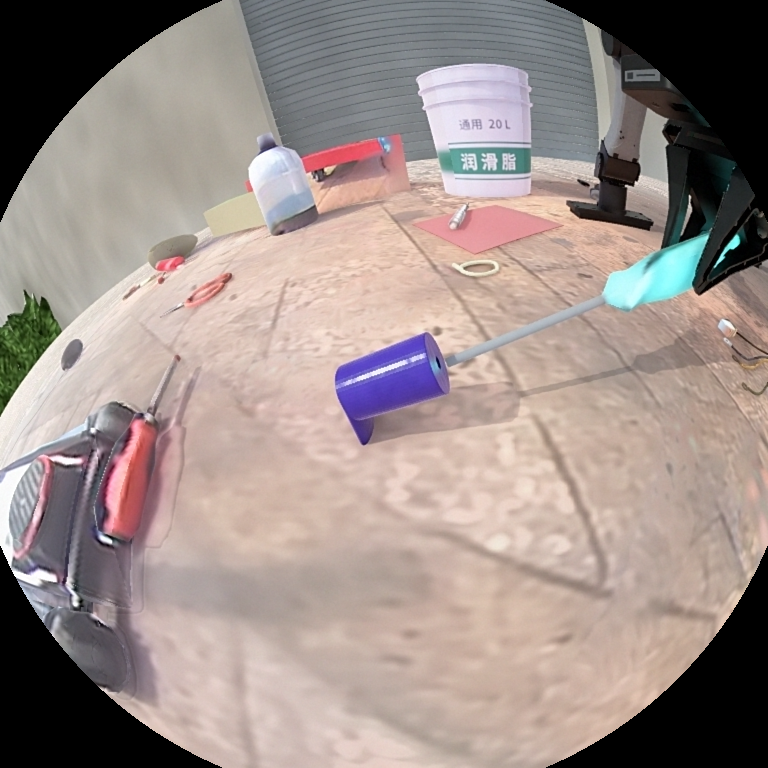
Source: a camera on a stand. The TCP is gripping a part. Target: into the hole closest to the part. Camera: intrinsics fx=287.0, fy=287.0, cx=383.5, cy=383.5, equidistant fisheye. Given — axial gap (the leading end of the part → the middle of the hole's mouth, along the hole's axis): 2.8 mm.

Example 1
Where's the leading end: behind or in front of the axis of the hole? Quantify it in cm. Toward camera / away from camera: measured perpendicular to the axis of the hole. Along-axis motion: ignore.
Hard to tell from this view: probably between 0.30 cm behind and 1.30 cm behind. I'd look again from closer, or from another side.
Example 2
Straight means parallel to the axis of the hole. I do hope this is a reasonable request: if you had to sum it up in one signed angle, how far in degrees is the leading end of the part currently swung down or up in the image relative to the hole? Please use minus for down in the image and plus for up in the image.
-3.2°
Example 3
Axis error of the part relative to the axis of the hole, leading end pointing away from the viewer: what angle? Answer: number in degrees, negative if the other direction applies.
-5.2
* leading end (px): (446, 363)
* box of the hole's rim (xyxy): [435, 356, 440, 369]
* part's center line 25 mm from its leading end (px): (490, 345)
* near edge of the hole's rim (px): (436, 363)
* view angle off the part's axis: 84.1°
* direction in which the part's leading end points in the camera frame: [-0.88, 0.36, 0.33]
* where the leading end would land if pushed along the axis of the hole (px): (441, 364)
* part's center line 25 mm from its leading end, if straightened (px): (492, 347)
